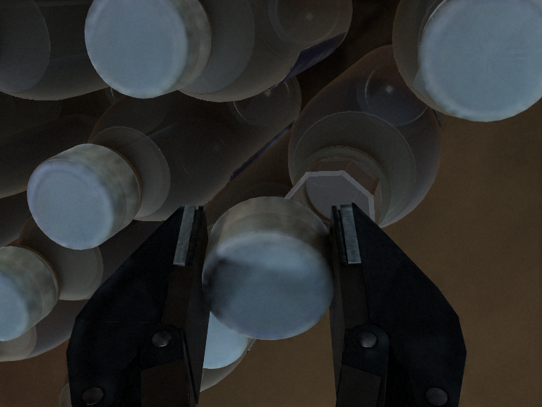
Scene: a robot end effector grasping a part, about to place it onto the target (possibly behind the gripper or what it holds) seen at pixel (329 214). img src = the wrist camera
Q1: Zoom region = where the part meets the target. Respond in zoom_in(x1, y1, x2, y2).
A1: zoom_in(130, 10, 460, 340)
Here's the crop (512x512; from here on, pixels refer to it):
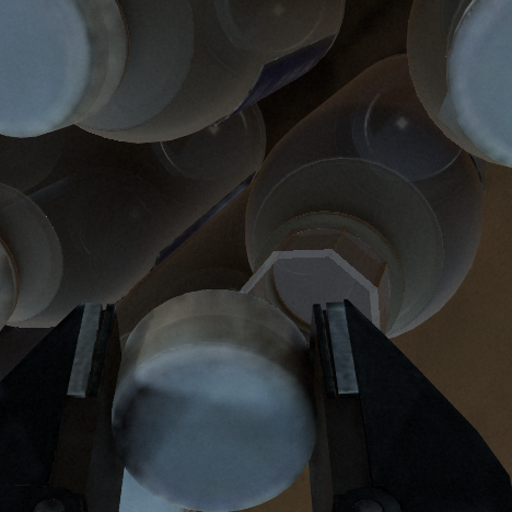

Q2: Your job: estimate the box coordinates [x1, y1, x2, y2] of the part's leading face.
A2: [121, 287, 312, 448]

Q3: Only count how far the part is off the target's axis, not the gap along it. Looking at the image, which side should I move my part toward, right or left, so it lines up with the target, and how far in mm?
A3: Right, 12 mm

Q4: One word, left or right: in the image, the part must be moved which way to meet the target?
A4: right

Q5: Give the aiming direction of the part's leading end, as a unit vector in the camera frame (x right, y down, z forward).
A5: [0.03, -0.48, 0.88]

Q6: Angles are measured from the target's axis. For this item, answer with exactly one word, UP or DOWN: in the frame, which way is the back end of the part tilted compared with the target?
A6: DOWN

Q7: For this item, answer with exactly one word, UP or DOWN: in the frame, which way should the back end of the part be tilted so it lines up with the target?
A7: UP

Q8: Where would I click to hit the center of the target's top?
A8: x=309, y=316

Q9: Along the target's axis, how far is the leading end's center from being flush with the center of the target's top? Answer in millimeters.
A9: 17 mm

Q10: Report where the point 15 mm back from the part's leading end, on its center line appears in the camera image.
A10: x=214, y=426

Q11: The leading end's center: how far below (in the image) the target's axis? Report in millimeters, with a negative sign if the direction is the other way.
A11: +5

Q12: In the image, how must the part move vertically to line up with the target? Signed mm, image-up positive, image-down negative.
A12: +5 mm

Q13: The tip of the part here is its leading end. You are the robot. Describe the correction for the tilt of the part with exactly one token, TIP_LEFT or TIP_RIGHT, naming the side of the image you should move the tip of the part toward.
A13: TIP_RIGHT

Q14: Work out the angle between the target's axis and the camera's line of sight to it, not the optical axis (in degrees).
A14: 25 degrees

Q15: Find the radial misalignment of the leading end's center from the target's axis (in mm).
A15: 13 mm
